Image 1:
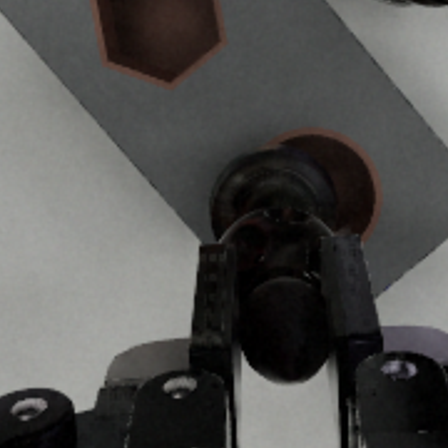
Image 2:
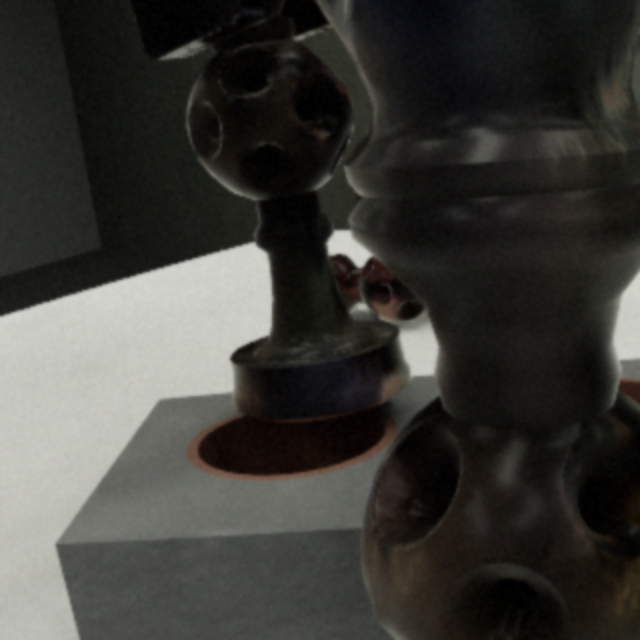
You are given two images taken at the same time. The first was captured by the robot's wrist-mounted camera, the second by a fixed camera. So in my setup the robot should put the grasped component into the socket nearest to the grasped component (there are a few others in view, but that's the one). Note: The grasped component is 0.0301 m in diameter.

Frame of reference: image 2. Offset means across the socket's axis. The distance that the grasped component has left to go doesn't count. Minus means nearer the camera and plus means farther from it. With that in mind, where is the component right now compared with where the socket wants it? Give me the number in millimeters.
+6.6 mm

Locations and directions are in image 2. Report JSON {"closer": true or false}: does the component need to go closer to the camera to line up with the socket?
{"closer": true}

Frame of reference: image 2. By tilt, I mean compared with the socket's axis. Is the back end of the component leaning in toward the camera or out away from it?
away

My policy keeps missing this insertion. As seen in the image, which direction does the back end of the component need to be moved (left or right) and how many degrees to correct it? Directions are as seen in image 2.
Right, 2 degrees

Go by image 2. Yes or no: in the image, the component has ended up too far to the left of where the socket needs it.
No

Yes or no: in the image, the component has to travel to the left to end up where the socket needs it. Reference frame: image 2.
Yes
